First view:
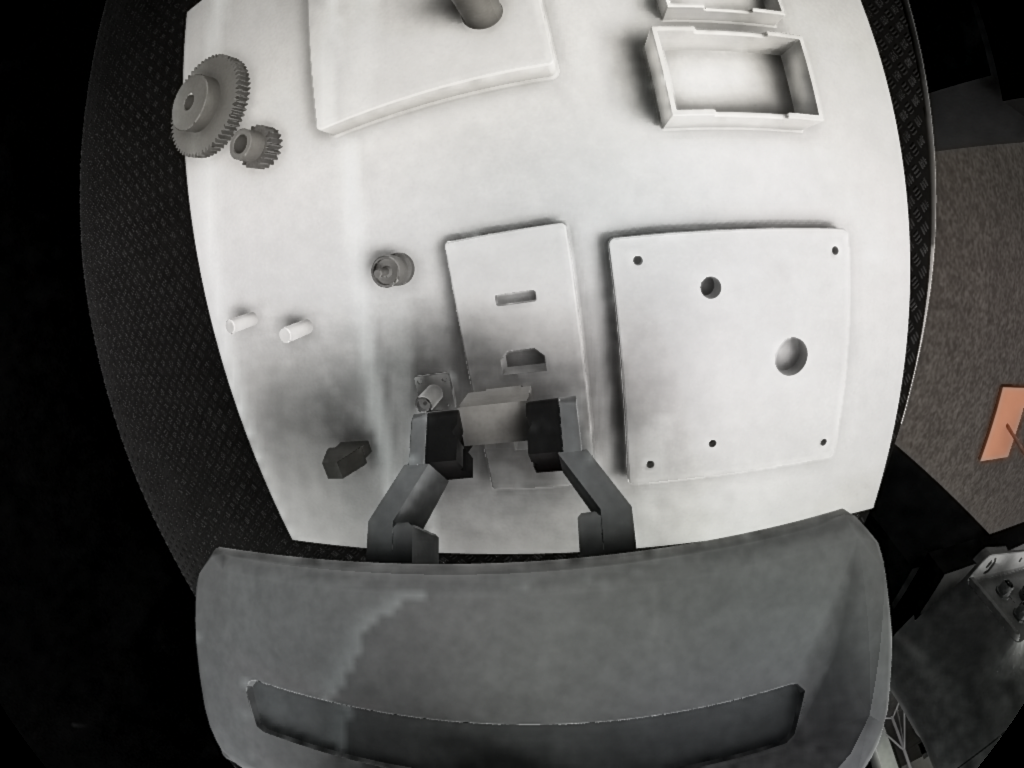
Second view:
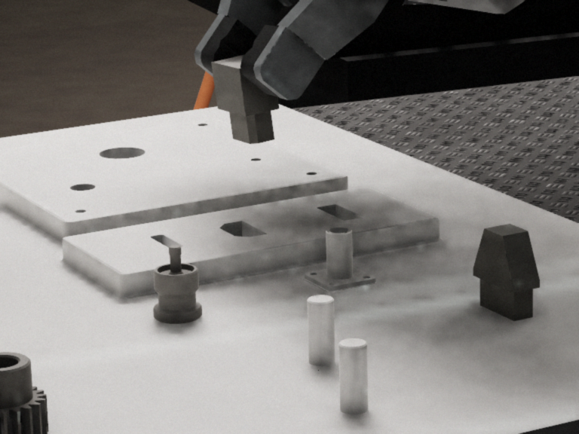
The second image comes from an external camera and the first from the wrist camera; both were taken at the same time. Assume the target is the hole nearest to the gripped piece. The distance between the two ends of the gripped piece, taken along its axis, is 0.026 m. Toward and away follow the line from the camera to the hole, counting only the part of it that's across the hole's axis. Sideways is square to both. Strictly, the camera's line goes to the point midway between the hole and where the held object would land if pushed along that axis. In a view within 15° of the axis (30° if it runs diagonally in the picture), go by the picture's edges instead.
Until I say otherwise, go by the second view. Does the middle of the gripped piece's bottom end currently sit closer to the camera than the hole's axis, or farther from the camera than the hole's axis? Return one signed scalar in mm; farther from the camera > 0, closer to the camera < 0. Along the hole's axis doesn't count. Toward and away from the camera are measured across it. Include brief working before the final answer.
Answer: The second view: leading end at (252, 138), hole at (241, 229)
The first view: leading end at (505, 398), hole at (522, 361)
Let g be the gap along the axis, d the offset away from the second view's camera, and s the offset to the right in the second view
s ≈ 4.7 mm
In the second view it looks 29.5 mm out along the axis: 0.96 g + 0.28 d = 29.5
In the first view it looks 0.1 mm across the axis (right is positive): 0.99 d + 0.11 s = 0.1
Solving: g = 30.9 mm, d = -0.4 mm
Answer: -0.4
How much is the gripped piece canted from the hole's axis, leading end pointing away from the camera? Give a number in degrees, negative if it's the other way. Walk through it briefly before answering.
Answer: If it were straight, the gripped piece would be seen about 76° from end-on
It's seen about 78° from end-on
Its rear end leans 78 - 76 = 2° farther from the camera, so its leading end points closer to the camera
Answer: -2
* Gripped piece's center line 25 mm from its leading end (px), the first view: (495, 423)
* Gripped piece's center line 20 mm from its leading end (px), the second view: (244, 79)
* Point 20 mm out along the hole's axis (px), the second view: (239, 170)
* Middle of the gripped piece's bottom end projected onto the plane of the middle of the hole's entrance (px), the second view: (255, 229)
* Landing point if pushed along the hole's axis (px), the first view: (518, 371)
